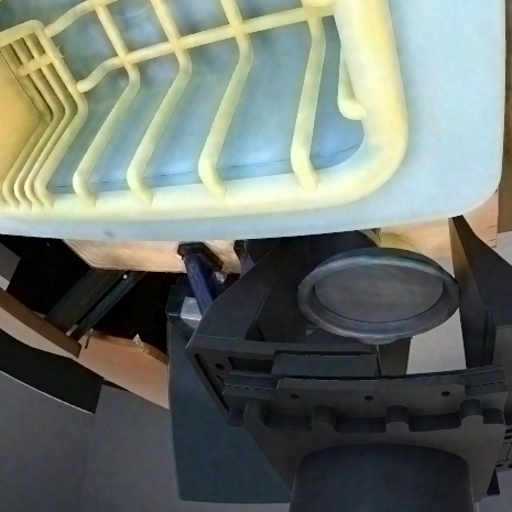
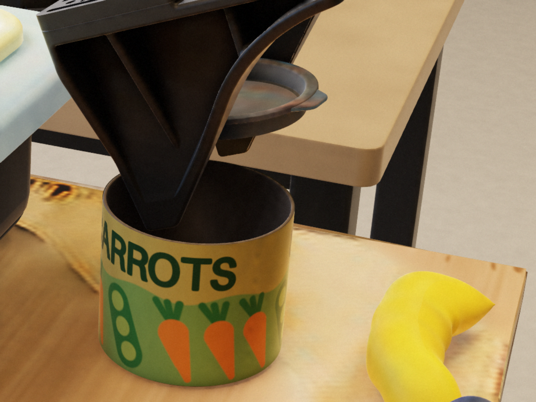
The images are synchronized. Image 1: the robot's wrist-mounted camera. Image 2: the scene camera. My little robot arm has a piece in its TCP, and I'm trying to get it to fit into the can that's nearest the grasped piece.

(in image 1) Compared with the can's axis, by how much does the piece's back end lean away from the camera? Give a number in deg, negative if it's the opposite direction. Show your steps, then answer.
If it were straight, the piece would be seen about 64° from end-on
It's seen about 57° from end-on
Its back end leans 64 - 57 = 7° toward the camera, so its leading end points away from the camera
=> -7

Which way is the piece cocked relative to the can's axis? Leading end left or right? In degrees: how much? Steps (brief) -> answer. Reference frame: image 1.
Leading end at (378, 289)
10 mm back along its center line: (379, 309)
If it were straight, that would be at (379, 310)
The difference has a component of 0.5 px left
At about 2.46 px/mm, that's 0.5 / 2.46 = 0.2 mm
Its back end leans asin(0.2 / 10) = 1° that way, so its leading end points right
=> 1 degree right

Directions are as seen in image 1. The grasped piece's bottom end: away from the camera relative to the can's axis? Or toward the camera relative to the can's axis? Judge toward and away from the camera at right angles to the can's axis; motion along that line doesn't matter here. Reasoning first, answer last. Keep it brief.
Image 1: leading end at (378, 289), can at (312, 257)
Image 2: leading end at (223, 110), can at (199, 199)
Let g be the gap along the axis, d the offset away from image 1's camera, and s the offset to the right in image 1
s ≈ 29.8 mm
In image 1 it looks 11.0 mm out along the axis: 0.87 g + 0.49 d - 0.04 s = 11.0
In image 2 it looks 6.4 mm across the axis (right is positive): 0.86 d + 0.52 s = 6.4
Solving: g = 20.0 mm, d = -10.6 mm
=> Toward

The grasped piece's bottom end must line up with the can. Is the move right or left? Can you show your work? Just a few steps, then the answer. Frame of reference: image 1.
Leading end at (378, 289), can at (312, 257)
Gap along the axis ≈ 20.2 mm
Pushed straight in, it lands at (378, 249)
Its miss has a component of 65.3 px right
Scale that way ≈ 2.19 px/mm
Offset = 65.3 / 2.19 = 29.8 mm
=> Left
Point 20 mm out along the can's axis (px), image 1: (309, 295)
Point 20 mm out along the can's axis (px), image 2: (202, 145)
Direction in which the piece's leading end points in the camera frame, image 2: [0.04, 0.91, 0.40]
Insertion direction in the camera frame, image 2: [-0.08, 0.89, 0.44]
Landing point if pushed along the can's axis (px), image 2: (219, 162)
